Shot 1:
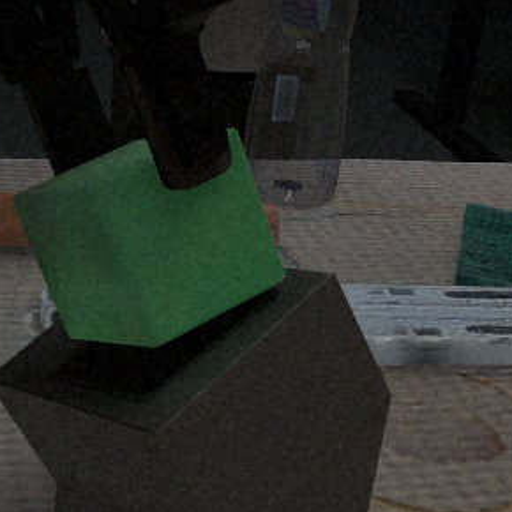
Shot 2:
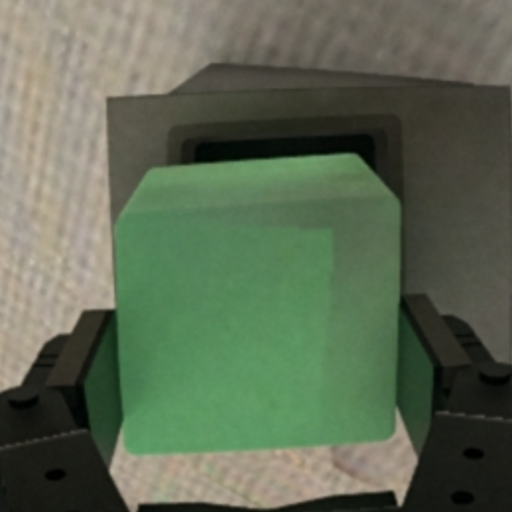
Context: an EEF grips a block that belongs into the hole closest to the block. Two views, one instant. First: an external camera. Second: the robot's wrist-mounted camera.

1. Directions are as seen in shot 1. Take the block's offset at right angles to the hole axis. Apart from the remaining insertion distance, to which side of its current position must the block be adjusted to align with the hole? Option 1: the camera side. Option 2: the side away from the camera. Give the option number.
2
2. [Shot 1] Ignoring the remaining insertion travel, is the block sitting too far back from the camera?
No.
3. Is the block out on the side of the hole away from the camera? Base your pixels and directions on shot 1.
No
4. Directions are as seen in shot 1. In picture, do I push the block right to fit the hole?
No
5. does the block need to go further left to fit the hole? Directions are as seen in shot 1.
yes
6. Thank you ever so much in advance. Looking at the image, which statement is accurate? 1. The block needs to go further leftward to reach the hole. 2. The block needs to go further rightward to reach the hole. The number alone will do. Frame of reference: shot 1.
1
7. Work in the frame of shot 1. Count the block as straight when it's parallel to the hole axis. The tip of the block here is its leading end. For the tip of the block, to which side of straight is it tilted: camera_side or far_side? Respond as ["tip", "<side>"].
["tip", "camera_side"]
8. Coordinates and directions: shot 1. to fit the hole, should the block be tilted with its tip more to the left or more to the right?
right
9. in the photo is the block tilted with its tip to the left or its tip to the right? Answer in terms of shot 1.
left
